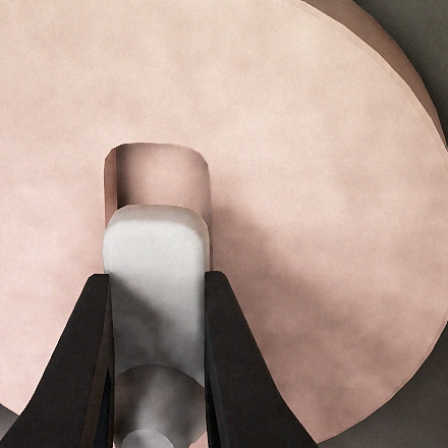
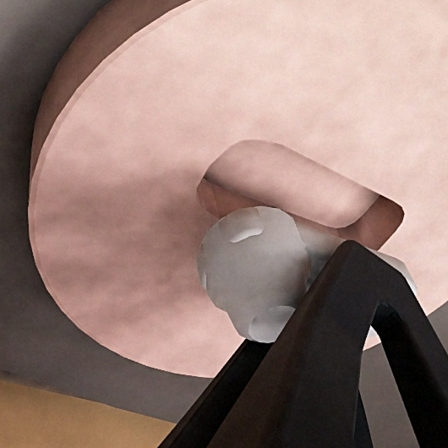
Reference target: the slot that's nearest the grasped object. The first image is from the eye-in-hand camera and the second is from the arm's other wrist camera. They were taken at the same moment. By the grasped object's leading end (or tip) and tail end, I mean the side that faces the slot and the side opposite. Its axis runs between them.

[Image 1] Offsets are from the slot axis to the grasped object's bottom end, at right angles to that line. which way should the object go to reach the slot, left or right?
left
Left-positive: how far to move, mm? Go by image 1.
3.3 mm
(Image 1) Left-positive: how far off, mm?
-3.3 mm
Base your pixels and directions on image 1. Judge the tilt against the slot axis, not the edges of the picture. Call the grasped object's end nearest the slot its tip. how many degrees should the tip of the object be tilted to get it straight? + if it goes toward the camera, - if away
+2°
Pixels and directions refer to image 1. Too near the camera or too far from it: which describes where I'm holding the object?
Too far from it.
